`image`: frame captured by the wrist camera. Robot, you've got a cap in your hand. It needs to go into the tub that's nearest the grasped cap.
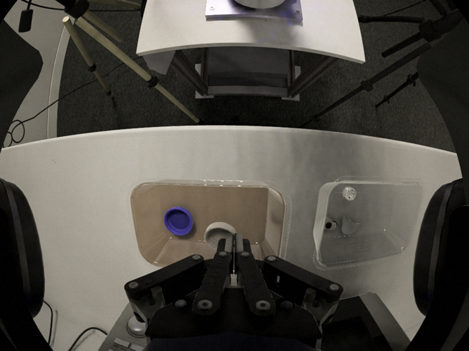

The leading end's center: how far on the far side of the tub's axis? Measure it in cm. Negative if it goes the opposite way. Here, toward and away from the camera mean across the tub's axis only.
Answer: -1.03
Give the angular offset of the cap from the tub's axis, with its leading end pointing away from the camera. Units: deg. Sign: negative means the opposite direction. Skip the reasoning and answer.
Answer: -12
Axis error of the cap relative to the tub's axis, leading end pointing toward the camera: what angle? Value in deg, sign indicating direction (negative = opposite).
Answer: 12
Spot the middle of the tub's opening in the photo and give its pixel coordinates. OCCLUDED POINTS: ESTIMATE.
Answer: (203, 234)
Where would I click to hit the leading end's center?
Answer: (221, 234)
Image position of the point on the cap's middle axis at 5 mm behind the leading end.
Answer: (220, 237)
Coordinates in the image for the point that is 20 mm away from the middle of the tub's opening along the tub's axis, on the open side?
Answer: (199, 244)
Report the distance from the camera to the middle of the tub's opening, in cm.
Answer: 19.9 cm
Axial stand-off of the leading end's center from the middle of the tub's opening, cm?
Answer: 0.68 cm
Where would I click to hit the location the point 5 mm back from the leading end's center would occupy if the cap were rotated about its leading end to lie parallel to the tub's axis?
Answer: (221, 236)
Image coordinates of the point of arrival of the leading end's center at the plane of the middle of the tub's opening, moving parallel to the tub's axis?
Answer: (222, 231)
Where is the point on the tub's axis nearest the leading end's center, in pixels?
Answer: (201, 237)
